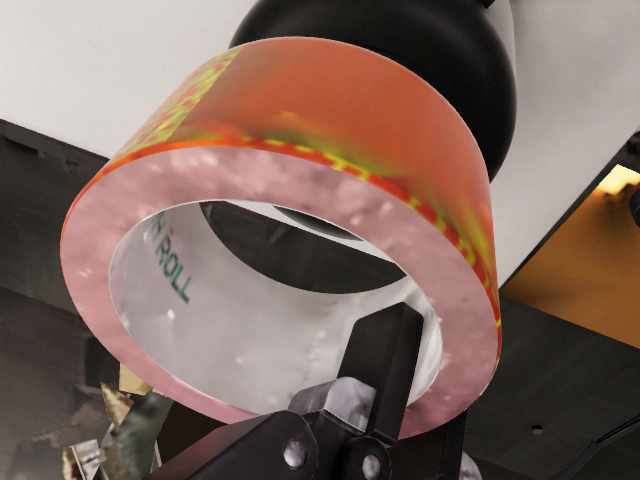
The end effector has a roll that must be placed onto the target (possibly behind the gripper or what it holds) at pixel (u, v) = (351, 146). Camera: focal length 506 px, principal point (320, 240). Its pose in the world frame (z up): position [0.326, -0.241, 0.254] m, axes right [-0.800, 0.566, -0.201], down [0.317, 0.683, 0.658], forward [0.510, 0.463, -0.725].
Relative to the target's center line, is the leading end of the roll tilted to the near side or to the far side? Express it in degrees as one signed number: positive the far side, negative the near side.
1
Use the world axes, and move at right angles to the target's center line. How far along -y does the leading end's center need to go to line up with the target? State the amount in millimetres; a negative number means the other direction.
-9.9
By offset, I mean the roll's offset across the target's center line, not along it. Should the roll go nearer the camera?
No
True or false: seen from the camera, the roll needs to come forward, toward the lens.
False
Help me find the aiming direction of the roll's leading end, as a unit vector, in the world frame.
[0.01, 0.01, -1.00]
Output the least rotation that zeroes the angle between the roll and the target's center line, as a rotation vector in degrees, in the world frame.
[0, 0, 0]
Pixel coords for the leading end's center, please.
(315, 205)
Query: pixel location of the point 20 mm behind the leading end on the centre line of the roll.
(299, 250)
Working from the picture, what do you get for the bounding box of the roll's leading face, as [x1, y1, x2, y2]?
[156, 35, 490, 316]
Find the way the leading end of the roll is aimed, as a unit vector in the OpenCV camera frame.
[0.20, -0.65, 0.73]
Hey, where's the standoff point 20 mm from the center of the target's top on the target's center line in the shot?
(342, 176)
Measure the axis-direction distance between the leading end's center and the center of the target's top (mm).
50.0
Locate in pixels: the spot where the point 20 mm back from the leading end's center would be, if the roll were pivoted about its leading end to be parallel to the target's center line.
(299, 250)
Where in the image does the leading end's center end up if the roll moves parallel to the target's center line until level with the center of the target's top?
(343, 122)
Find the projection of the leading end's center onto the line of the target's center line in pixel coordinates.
(326, 231)
